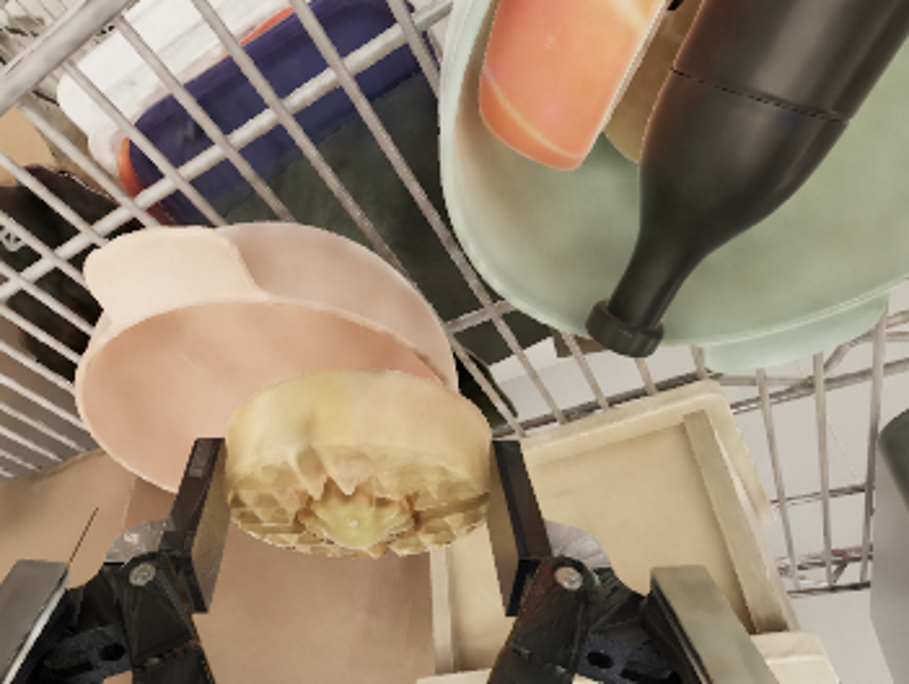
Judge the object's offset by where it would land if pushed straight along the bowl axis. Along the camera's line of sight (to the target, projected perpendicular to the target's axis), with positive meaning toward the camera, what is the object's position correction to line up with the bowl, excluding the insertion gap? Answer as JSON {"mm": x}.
{"mm": -17.6}

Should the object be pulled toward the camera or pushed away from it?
pushed

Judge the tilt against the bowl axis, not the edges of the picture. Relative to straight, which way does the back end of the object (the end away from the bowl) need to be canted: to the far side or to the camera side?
Camera side

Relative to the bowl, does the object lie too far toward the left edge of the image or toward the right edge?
It lies too far toward the right edge.

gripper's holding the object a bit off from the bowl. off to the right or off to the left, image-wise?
to the right
